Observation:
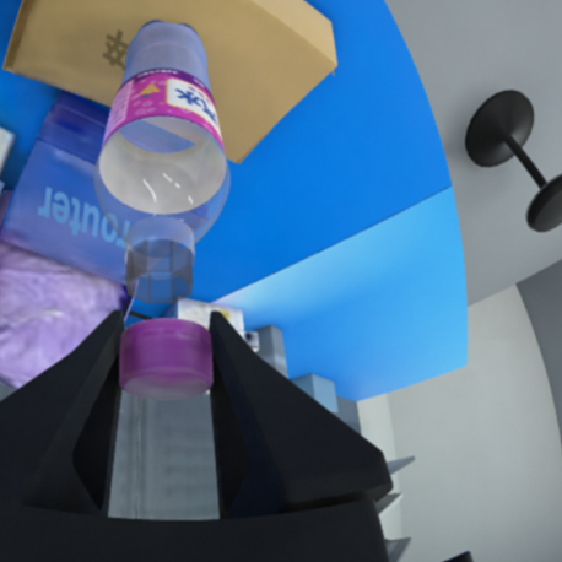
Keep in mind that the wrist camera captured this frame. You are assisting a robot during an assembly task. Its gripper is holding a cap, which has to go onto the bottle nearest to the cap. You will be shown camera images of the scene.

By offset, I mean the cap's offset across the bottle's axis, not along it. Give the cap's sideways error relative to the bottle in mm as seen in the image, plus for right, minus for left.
+2 mm

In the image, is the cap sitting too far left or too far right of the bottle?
Right

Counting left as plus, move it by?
2 mm

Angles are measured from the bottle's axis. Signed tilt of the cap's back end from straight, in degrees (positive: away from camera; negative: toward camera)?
-4°

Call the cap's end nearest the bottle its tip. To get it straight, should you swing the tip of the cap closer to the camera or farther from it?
closer

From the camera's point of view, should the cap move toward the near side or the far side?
Toward the near side.

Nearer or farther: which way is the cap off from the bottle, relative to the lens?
Farther

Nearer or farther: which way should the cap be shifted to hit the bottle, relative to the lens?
Nearer
